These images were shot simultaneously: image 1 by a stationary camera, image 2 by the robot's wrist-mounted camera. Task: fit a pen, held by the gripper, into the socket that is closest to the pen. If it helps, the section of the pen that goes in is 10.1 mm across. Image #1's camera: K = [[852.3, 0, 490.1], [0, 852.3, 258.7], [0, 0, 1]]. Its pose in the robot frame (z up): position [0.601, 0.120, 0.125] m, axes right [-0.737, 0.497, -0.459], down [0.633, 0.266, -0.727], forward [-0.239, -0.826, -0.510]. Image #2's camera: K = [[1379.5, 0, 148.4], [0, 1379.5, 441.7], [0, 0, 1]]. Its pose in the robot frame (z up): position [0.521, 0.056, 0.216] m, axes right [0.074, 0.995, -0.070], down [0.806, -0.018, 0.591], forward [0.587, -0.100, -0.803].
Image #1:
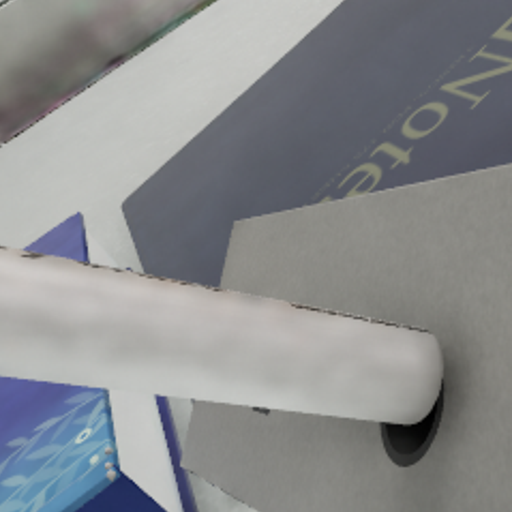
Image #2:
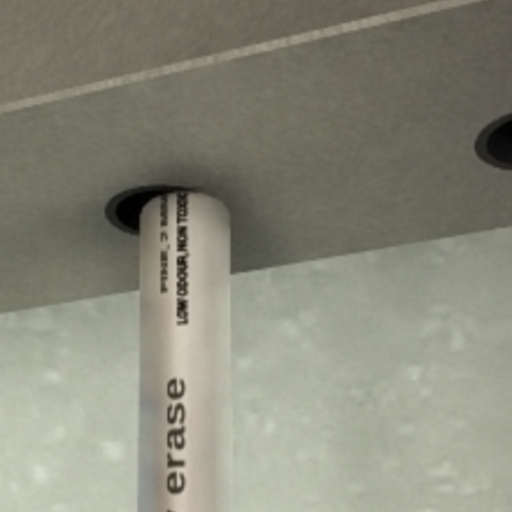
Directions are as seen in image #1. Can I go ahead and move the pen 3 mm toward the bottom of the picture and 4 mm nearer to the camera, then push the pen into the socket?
No. That move goes the wrong way. Shift the pen 3 mm toward the bottom of the picture and 4 mm further from the camera. Then push it straight in.
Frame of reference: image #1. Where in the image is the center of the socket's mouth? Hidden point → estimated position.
(410, 405)
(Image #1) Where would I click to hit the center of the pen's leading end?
(420, 377)
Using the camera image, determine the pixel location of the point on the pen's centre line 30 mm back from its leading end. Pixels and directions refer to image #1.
(123, 329)
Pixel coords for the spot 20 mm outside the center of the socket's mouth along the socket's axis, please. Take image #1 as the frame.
(235, 377)
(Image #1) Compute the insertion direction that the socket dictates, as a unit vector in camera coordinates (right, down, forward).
[0.80, 0.23, 0.55]
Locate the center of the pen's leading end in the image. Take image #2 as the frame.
(184, 209)
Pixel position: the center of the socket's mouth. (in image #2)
(161, 212)
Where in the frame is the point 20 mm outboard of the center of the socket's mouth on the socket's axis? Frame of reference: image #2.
(159, 370)
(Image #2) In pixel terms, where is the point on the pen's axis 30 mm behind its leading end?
(184, 461)
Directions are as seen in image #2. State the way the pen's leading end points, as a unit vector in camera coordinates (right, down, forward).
[0.01, -0.95, 0.30]
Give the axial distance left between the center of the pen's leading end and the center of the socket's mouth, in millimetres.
2 mm
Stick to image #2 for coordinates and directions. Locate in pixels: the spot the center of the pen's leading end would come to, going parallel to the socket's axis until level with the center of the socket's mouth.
(184, 193)
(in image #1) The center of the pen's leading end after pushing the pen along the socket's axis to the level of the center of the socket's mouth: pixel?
(436, 379)
